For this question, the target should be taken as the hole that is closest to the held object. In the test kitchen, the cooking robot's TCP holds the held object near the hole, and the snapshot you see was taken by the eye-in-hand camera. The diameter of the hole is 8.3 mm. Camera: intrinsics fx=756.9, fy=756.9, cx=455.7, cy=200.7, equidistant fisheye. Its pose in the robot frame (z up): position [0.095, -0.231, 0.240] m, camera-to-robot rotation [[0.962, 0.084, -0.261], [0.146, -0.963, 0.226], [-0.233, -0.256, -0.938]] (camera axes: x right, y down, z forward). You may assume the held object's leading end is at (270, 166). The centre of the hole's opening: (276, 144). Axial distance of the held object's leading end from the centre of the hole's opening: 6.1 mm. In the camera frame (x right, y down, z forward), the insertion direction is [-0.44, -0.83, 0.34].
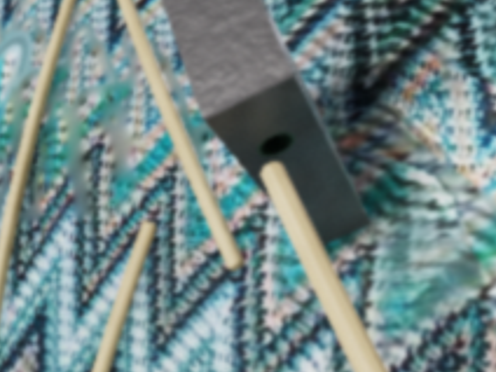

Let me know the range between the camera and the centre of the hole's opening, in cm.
18.6 cm
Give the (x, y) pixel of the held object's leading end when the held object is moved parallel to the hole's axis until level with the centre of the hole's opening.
(261, 146)
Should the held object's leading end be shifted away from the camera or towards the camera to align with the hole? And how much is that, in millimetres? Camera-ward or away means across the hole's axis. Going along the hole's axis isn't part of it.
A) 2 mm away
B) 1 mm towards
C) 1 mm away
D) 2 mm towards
A
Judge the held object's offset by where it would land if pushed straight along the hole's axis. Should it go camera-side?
No.
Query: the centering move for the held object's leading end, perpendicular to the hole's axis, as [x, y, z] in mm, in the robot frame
[2.1, 1.5, -3.1]
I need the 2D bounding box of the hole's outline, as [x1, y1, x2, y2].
[260, 134, 292, 154]
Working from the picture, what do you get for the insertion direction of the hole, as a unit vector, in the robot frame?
[-0.58, 0.81, 0.00]
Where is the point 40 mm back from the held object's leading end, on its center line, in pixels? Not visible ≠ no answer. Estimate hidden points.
(341, 314)
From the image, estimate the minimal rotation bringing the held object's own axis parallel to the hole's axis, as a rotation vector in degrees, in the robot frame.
[-2, -1, -2]
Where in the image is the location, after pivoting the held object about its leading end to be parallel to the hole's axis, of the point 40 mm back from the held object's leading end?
(335, 316)
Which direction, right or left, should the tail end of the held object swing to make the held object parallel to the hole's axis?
Left
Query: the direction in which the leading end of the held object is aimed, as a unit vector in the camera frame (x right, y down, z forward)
[-0.47, -0.83, 0.30]
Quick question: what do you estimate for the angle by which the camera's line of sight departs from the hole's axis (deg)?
60.6°
